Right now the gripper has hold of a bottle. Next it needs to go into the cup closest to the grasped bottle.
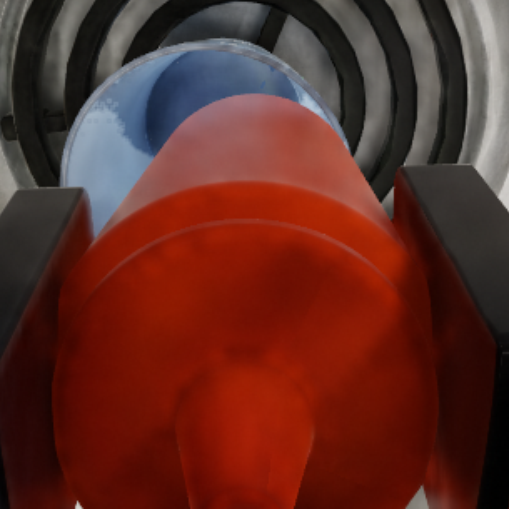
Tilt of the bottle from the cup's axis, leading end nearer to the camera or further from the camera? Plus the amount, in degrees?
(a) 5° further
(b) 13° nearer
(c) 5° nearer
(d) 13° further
a
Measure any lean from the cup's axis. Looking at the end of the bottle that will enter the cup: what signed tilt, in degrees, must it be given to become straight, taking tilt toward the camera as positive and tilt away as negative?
5°
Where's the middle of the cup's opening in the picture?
[208, 190]
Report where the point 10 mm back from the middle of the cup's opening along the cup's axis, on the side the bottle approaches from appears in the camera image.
[204, 208]
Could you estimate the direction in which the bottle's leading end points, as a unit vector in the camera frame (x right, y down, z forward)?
[-0.03, -0.17, 0.98]
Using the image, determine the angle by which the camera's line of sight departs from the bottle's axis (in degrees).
11
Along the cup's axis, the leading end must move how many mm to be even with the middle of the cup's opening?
1.8 mm
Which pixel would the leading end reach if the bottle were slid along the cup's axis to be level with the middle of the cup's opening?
[255, 192]
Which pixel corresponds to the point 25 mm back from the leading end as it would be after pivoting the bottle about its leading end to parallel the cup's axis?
[251, 246]
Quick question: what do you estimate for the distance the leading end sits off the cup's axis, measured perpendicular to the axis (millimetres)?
7.7
